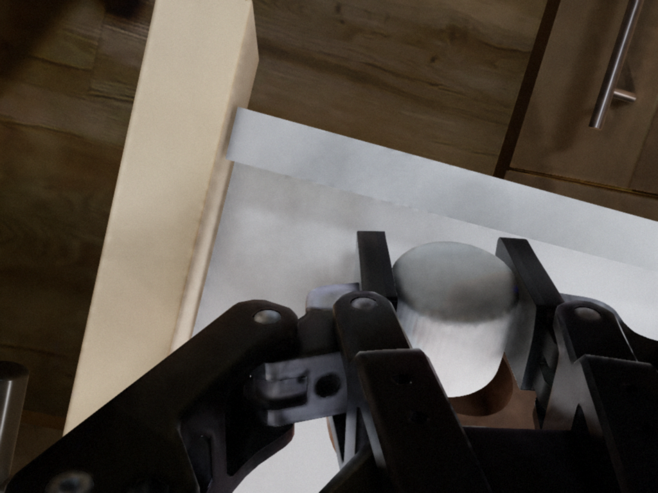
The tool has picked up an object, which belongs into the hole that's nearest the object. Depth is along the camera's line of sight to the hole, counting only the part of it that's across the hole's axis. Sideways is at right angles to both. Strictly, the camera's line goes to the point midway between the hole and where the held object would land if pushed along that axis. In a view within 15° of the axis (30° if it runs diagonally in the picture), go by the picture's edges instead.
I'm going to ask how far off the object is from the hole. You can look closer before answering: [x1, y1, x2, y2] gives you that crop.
[290, 200, 580, 490]
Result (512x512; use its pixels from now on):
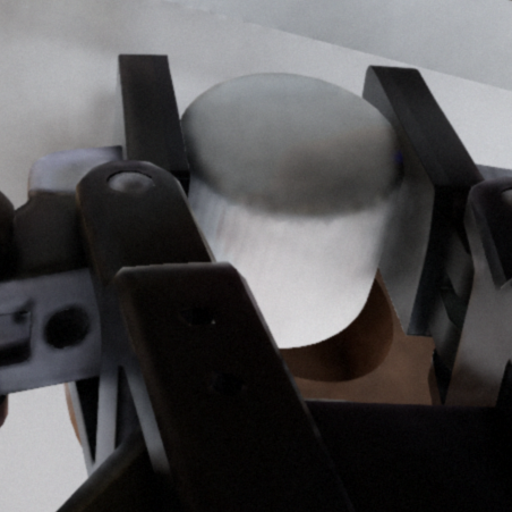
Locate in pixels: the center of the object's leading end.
(261,262)
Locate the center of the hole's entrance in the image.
(291,289)
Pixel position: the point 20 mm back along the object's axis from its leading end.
(281,155)
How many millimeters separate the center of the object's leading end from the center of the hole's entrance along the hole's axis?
4.5 mm
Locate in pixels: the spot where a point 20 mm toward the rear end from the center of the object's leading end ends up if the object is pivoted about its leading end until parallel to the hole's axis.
(316,159)
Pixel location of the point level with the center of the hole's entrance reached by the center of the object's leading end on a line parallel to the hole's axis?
(249,283)
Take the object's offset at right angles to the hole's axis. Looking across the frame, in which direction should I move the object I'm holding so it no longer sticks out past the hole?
To the right.
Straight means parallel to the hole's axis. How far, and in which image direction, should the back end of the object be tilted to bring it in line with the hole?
12° to the right
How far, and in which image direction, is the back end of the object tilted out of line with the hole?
12° to the left
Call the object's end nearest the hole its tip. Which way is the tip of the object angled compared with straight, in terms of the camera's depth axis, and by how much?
Away from the camera, 7°
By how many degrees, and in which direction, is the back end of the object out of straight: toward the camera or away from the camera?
7°, toward the camera
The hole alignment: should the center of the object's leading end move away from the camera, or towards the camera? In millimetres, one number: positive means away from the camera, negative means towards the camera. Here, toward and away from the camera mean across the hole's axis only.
3.5
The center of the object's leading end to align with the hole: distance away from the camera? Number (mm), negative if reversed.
3.5
